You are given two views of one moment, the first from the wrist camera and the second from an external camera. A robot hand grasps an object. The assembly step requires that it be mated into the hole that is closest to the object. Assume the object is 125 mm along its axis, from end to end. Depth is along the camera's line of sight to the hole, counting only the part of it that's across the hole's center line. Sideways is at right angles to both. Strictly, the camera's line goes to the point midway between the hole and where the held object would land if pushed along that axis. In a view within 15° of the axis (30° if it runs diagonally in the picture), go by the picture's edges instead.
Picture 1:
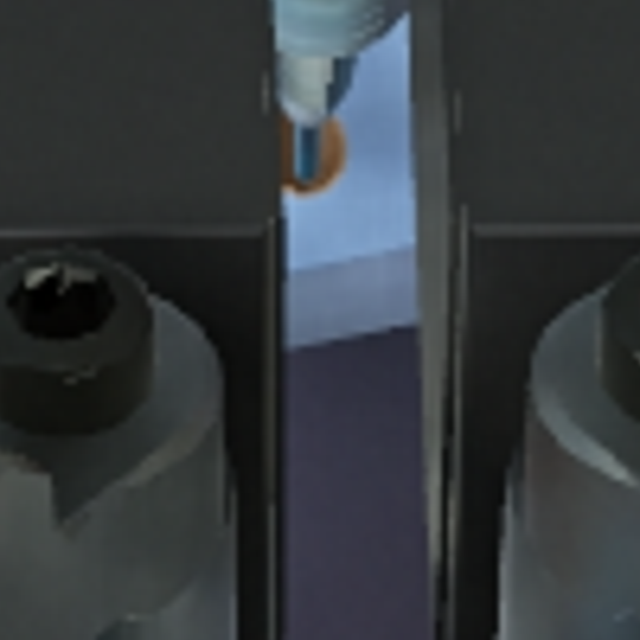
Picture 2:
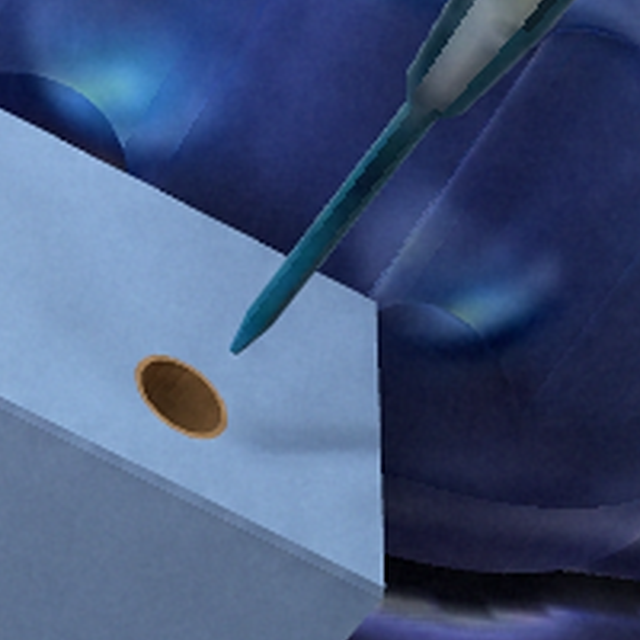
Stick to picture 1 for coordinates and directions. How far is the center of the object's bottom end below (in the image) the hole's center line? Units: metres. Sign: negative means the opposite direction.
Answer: 0.004

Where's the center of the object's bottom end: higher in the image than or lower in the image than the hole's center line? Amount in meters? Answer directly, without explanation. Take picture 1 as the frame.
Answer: Lower, 0.004 m
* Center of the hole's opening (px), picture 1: (302, 148)
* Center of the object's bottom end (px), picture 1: (306, 178)
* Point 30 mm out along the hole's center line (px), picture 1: (309, 19)
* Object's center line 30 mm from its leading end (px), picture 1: (308, 37)
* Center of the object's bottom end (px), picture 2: (233, 351)
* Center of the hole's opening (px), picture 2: (181, 396)
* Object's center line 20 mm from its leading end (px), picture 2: (448, 72)
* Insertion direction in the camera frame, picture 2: [-0.46, 0.65, 0.61]
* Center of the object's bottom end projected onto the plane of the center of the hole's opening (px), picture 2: (170, 431)
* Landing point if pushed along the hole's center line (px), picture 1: (304, 202)
